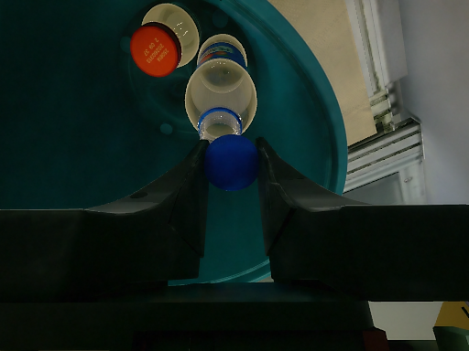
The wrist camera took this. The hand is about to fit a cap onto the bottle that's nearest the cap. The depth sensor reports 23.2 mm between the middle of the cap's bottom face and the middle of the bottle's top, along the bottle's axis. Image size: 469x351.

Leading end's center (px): (231, 158)
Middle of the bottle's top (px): (219, 138)
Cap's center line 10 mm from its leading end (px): (231, 167)
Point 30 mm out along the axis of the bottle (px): (218, 165)
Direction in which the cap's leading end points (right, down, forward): [-0.02, -0.57, 0.82]
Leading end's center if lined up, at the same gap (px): (219, 158)
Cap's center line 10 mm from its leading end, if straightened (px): (232, 168)
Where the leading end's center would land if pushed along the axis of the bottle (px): (230, 138)

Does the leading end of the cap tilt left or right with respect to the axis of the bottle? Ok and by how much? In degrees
Right, 0.8°
